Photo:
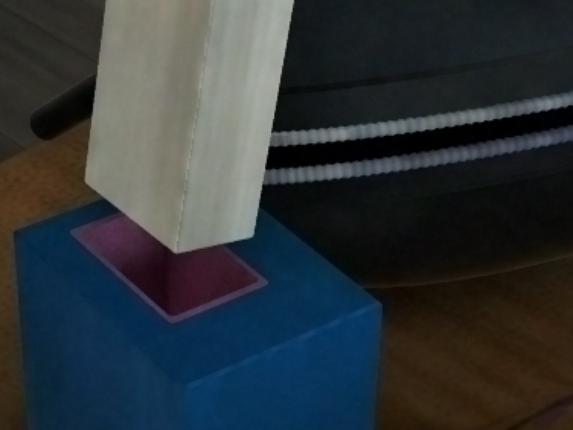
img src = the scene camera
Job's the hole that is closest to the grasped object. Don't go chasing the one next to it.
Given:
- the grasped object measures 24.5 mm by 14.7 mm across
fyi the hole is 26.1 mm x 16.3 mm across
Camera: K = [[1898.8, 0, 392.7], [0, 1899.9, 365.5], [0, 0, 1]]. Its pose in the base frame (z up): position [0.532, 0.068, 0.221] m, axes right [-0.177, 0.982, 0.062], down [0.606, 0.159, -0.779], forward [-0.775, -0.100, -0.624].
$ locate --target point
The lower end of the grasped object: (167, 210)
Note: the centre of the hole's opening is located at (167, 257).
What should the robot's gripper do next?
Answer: Swing the grasped object's top 8.1° to the left and 7.3° nearer to the camera, pivoting on its leading end. Then slide it straight in.
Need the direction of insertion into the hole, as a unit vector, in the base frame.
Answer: [0.00, 0.00, -1.00]
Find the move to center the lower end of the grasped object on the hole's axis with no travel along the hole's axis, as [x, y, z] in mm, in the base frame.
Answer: [0.1, -0.1, 0.0]
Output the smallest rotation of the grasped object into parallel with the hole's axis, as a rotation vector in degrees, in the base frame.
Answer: [6, 9, 0]
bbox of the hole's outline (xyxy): [77, 201, 260, 317]
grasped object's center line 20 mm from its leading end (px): (185, 88)
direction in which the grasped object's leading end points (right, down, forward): [-0.19, 0.85, 0.50]
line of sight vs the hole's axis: 54.4°
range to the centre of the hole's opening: 29.5 cm
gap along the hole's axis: 8.6 mm
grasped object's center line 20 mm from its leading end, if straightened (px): (166, 95)
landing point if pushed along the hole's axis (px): (168, 256)
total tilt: 10.9°
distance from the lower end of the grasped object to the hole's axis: 0.2 mm
